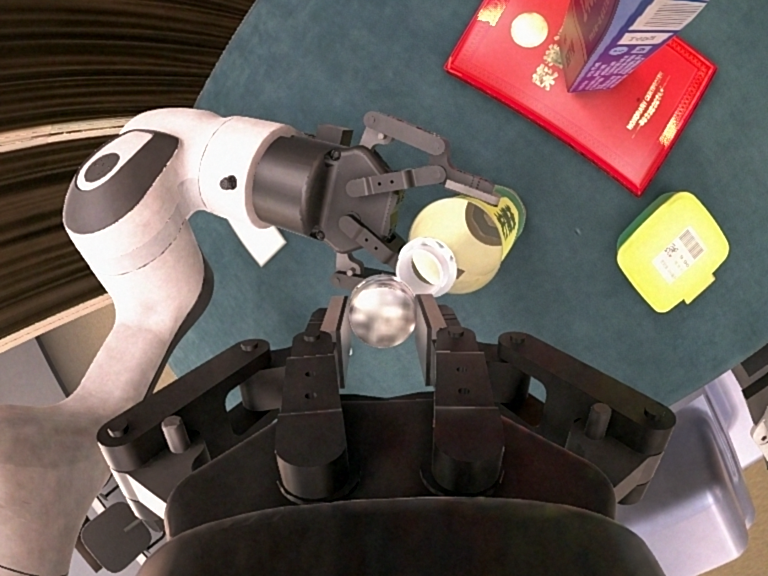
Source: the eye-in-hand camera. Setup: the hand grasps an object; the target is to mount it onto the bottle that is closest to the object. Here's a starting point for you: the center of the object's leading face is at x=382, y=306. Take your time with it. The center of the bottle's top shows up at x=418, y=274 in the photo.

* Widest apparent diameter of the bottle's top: 51 px
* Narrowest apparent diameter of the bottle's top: 45 px
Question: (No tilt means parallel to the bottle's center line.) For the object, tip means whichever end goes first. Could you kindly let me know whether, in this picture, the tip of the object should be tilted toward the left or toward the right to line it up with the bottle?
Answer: The tip should be tilted toward the right.
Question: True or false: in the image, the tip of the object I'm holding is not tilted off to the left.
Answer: False
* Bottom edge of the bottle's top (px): x=418, y=297
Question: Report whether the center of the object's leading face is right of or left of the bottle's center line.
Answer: Left
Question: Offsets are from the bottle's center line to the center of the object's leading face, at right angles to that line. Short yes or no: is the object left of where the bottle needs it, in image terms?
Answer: Yes
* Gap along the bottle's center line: 35.1 mm
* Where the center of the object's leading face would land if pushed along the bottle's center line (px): x=413, y=281
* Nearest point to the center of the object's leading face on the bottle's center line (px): x=388, y=298
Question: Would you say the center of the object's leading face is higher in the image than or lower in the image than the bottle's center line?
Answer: Lower
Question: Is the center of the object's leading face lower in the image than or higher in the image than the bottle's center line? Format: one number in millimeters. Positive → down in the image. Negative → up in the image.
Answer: 4.2
